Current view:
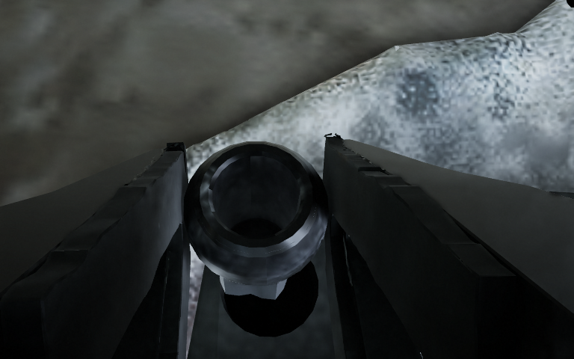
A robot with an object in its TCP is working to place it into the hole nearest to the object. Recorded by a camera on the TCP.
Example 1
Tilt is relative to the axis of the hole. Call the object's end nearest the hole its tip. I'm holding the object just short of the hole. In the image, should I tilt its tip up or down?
Up
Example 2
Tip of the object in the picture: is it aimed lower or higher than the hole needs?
lower
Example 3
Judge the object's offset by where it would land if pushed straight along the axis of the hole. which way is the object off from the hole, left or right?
left
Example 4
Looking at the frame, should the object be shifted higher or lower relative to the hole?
Lower
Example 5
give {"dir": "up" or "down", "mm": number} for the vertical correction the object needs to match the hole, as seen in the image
{"dir": "down", "mm": 5}
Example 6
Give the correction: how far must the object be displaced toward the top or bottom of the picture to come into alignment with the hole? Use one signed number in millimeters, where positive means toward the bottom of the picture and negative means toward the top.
+5 mm
